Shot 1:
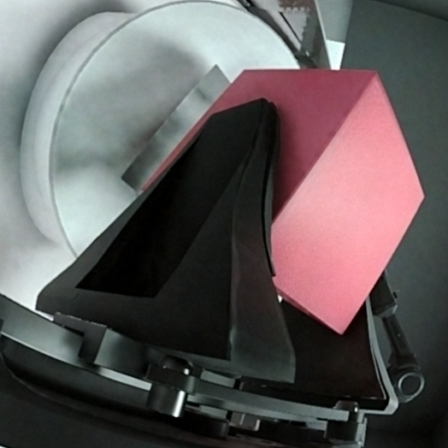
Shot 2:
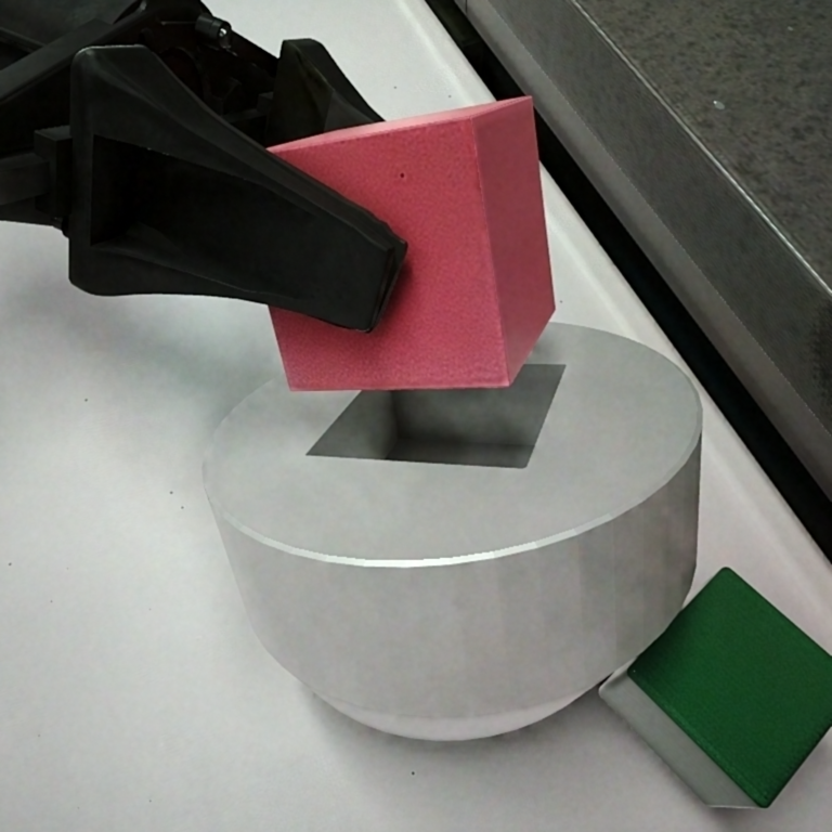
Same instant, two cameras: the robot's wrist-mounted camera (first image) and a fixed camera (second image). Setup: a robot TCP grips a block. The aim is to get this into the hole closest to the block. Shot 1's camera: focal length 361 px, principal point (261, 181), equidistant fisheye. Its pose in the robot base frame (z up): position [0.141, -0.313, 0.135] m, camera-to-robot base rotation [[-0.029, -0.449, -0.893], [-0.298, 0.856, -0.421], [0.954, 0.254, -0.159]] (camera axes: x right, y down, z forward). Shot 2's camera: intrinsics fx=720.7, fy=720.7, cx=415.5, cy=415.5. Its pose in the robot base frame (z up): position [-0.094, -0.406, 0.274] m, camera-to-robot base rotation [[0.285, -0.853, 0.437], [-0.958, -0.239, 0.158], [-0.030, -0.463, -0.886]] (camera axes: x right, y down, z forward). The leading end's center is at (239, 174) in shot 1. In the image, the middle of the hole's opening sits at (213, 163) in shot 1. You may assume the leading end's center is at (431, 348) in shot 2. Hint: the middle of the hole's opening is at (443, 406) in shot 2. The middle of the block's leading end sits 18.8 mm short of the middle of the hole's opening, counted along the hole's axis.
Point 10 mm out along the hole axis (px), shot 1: (226, 167)
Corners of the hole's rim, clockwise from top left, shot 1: (216, 63), (282, 153), (212, 253), (119, 177)
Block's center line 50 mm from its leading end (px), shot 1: (336, 208)
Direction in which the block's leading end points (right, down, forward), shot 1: [-0.63, -0.22, 0.75]
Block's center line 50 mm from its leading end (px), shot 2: (400, 165)
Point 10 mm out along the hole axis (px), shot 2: (439, 376)
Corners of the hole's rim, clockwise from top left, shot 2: (385, 362), (567, 364), (525, 469), (303, 455)
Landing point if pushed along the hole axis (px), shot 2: (440, 407)
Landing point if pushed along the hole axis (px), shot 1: (212, 165)
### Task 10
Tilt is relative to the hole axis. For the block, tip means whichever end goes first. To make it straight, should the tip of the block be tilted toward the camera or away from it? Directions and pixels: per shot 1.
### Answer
The tip should be tilted 3.9° toward the camera.
